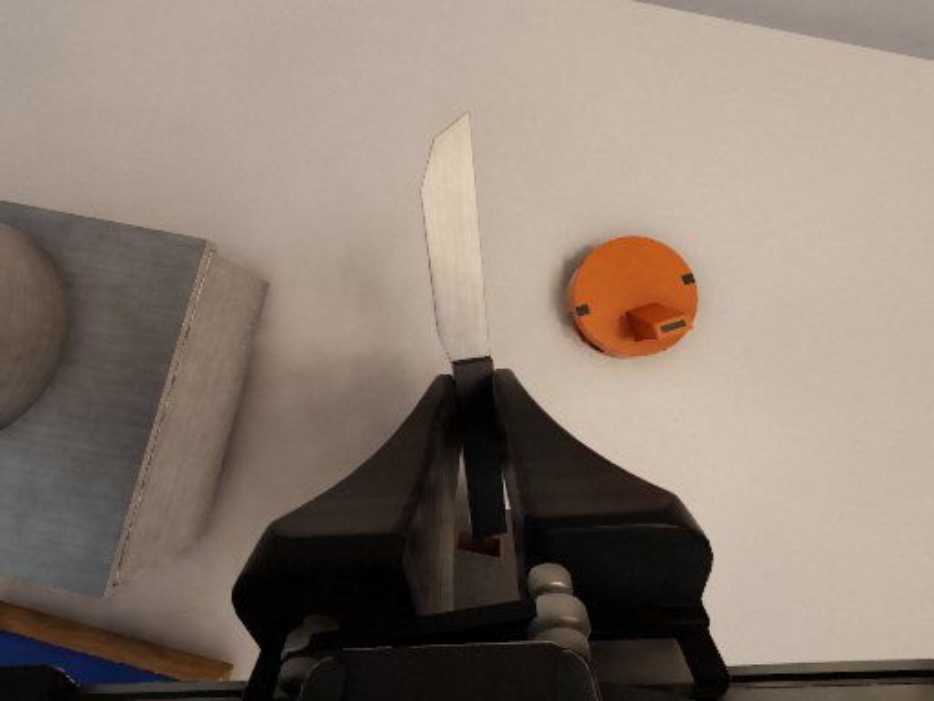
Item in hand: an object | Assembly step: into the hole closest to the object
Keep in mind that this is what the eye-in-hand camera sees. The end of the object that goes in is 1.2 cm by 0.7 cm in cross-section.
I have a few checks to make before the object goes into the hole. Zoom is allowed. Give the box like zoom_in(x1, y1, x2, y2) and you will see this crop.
zoom_in(360, 410, 550, 600)
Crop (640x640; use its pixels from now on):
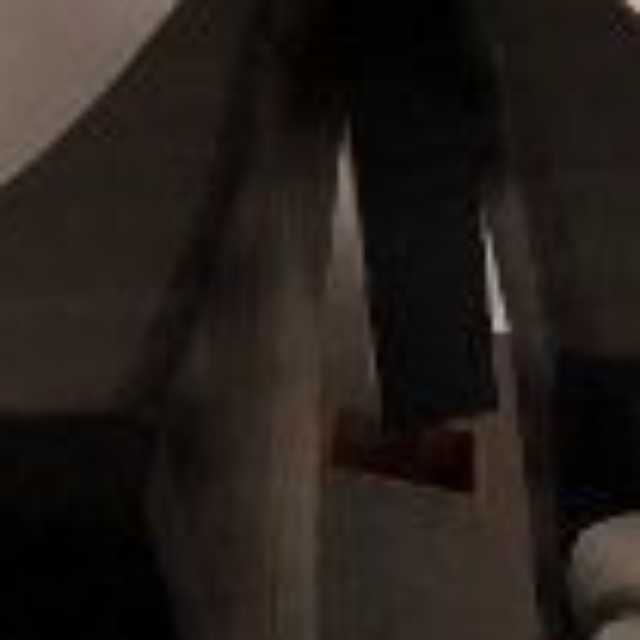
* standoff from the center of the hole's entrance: 6.2 mm
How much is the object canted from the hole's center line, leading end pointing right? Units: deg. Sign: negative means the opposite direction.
14
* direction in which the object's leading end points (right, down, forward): [0.10, 0.96, 0.27]
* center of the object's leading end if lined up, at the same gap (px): x=414, y=393
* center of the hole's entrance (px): x=403, y=448
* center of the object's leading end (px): x=434, y=400
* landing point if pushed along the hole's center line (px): x=424, y=454
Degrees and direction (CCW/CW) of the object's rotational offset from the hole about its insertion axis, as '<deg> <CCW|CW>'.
13 CCW
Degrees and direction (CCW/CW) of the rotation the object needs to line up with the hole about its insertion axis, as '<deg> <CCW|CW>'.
13 CW
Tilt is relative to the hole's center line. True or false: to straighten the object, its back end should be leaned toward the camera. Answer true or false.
false
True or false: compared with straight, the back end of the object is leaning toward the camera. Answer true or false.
true
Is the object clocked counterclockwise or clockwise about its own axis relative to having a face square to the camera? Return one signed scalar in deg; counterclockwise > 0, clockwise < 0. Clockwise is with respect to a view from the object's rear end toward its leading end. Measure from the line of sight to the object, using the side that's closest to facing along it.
8
